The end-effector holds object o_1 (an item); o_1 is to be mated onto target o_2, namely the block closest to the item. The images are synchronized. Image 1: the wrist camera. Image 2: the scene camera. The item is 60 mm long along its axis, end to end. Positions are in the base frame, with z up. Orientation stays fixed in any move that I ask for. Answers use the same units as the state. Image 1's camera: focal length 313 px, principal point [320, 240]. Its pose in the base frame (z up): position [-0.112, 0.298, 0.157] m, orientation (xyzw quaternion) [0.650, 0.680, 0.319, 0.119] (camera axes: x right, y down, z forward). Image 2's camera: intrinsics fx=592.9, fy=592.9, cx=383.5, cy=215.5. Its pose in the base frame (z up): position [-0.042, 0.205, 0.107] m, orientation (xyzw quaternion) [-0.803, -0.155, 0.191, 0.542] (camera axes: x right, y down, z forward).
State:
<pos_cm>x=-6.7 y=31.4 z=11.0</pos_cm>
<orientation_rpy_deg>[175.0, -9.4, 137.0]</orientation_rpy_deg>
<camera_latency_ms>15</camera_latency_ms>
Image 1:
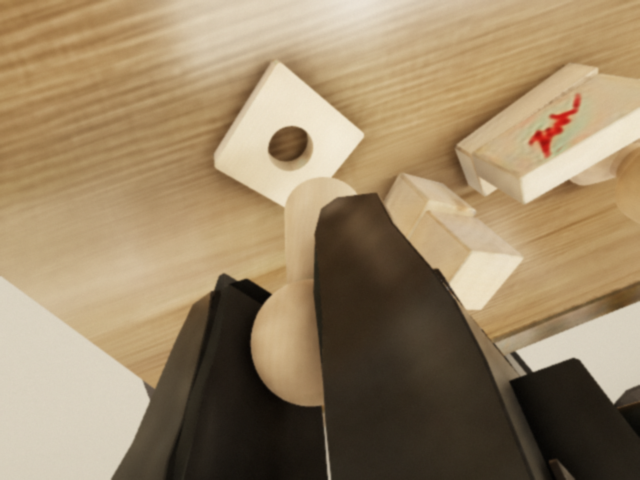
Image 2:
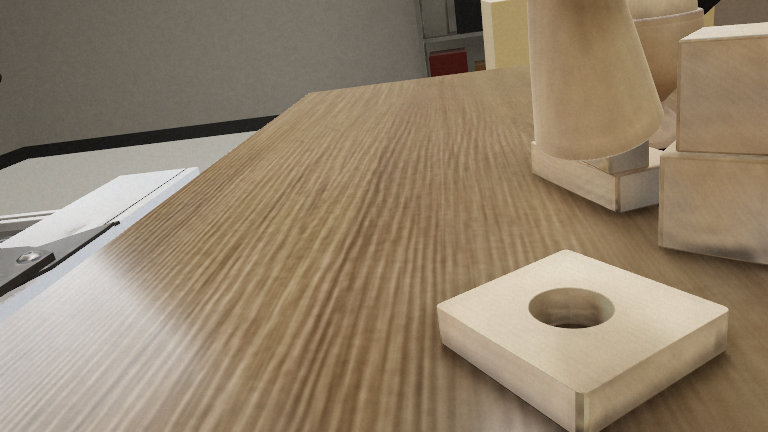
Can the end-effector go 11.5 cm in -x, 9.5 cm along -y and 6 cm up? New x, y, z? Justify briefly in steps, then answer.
Now at x=-6.7 y=31.4 z=11.0
Move by x=-11.5 y=-9.5 z=6.0
x: -6.7 - 11.5 = -18.2
y: 31.4 - 9.5 = 21.9
z: 11.0 + 6.0 = 17.0
Final answer: x=-18.2 y=21.9 z=17.0
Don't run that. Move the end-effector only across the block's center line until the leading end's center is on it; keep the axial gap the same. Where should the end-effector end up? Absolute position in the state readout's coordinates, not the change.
x=-7.2 y=31.1 z=11.0
